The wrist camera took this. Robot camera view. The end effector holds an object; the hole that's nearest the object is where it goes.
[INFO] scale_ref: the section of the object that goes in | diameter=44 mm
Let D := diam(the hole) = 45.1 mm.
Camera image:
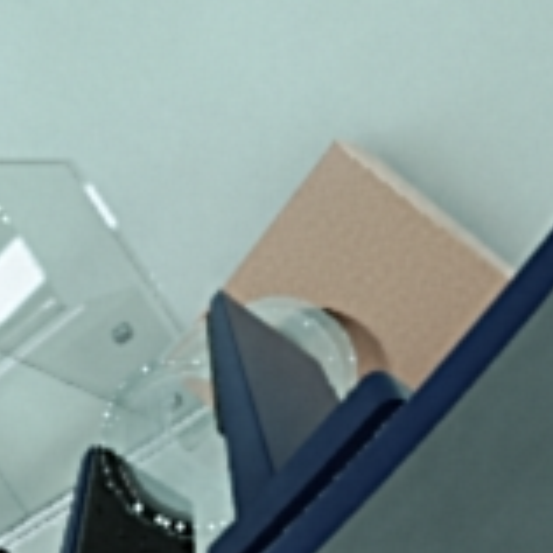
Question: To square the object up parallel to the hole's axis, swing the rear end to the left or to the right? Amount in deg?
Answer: left, 2 deg
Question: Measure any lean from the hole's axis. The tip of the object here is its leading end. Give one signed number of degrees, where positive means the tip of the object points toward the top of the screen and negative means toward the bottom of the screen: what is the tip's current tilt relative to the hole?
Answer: -5
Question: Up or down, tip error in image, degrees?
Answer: Down 5°
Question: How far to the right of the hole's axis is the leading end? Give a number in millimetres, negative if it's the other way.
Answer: -7
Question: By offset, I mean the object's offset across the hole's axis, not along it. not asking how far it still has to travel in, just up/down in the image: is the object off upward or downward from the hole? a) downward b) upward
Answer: b
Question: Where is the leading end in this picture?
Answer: (283, 371)
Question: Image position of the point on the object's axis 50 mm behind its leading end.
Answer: (239, 406)
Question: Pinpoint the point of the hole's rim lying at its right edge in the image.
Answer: (392, 382)
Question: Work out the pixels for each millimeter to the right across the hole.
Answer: 3.1
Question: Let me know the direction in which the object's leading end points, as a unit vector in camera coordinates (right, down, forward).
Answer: [0.23, 0.00, 0.97]
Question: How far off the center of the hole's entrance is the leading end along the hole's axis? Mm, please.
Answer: Can't tell exactly at this size: about 6 to 33 mm. A closer look would settle it.
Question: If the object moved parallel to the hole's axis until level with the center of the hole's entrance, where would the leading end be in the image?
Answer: (299, 355)
